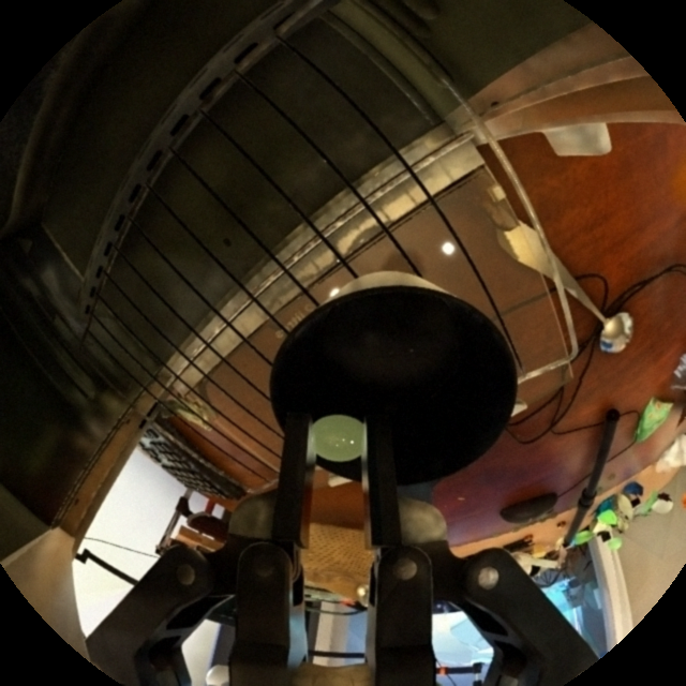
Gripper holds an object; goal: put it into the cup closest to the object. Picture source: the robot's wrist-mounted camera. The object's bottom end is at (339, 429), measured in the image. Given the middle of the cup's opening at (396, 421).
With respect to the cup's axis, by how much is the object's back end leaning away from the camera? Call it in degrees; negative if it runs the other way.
-1
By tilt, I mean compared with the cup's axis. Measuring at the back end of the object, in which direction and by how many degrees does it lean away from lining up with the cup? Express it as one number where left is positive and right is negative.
-5°
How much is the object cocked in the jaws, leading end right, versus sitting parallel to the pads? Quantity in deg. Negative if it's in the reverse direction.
0
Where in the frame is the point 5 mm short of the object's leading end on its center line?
(338, 442)
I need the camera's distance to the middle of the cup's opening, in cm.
9.4 cm
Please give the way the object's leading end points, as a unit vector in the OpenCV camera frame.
[0.01, -0.54, 0.84]
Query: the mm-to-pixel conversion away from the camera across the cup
2.0
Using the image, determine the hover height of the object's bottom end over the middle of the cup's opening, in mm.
4.4
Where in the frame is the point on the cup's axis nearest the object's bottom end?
(397, 431)
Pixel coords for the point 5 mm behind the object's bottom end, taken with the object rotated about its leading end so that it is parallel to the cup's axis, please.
(337, 442)
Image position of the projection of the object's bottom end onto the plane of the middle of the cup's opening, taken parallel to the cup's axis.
(340, 419)
